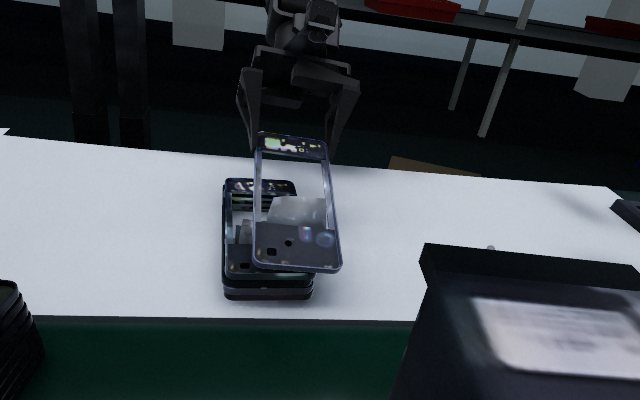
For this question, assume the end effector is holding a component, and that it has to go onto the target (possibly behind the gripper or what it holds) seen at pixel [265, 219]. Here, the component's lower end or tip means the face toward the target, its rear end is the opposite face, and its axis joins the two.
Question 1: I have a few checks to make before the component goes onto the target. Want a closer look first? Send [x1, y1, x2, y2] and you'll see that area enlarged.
[190, 120, 420, 350]
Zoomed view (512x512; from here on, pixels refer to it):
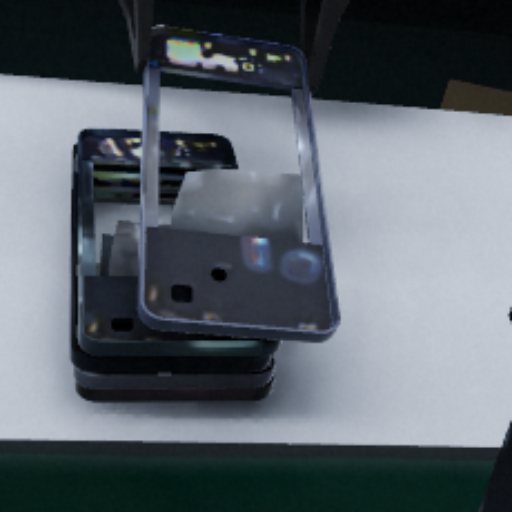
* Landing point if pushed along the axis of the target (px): [222, 227]

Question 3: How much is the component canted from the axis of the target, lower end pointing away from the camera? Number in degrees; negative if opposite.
16.9

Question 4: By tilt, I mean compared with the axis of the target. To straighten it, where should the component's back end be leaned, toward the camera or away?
It should be leaned away from the camera.

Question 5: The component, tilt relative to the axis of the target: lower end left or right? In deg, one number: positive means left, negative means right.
6.4

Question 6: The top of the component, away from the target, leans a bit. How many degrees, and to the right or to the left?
6.4° to the right

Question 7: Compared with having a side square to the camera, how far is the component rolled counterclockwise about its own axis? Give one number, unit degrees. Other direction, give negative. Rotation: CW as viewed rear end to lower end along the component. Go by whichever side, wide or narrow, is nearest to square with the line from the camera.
15.7
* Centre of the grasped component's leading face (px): [230, 173]
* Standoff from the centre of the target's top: 27.9 mm
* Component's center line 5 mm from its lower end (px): [233, 165]

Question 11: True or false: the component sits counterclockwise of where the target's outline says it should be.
False.

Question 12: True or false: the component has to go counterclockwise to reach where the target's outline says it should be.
True.
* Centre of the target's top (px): [167, 221]
